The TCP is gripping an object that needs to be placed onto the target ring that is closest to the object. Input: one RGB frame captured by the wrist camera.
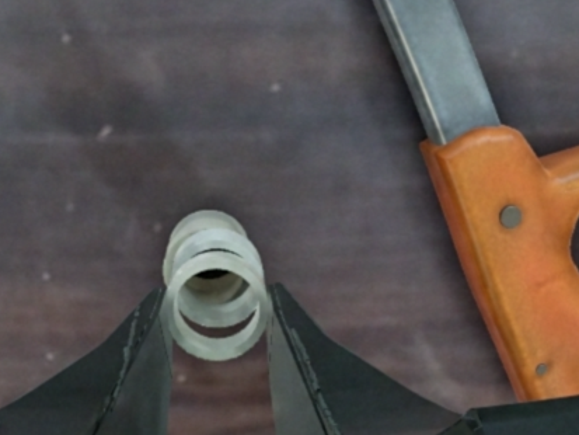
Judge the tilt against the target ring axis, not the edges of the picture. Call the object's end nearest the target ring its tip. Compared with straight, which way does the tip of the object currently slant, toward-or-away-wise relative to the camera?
Away from the camera
